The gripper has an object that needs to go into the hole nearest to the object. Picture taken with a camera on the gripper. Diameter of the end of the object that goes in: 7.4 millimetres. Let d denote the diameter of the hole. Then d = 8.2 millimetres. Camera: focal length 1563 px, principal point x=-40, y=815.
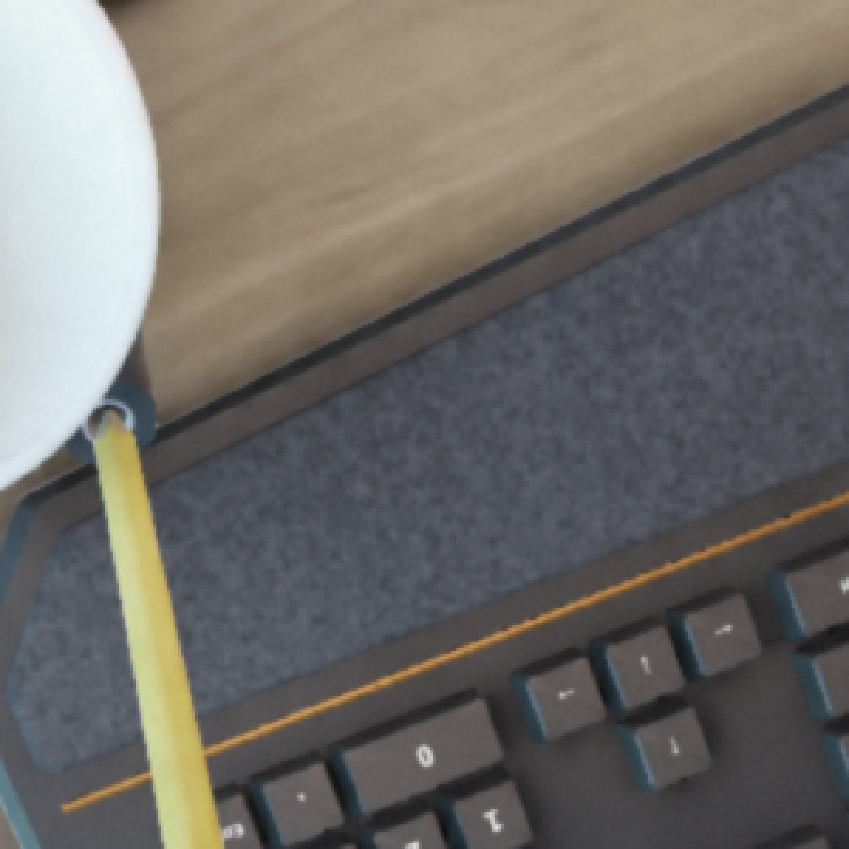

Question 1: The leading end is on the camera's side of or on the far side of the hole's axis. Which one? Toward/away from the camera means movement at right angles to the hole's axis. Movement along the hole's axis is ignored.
camera's side
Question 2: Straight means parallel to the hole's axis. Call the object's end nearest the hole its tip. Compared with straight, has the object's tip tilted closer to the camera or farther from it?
Farther from the camera.
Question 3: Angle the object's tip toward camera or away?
toward
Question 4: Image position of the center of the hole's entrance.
x=108, y=423
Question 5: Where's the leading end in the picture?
x=107, y=404
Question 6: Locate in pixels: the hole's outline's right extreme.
x=130, y=419
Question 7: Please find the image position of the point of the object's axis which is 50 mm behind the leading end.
x=135, y=548
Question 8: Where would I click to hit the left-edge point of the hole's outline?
x=85, y=426
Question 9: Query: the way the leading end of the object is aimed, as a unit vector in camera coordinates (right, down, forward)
[-0.02, -0.65, 0.76]
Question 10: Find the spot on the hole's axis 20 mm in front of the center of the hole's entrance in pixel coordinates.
x=115, y=482
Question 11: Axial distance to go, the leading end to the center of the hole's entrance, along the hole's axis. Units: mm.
6 mm
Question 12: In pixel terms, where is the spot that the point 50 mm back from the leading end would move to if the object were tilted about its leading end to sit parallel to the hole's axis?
x=129, y=568
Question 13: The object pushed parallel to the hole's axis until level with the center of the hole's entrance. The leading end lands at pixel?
x=104, y=387
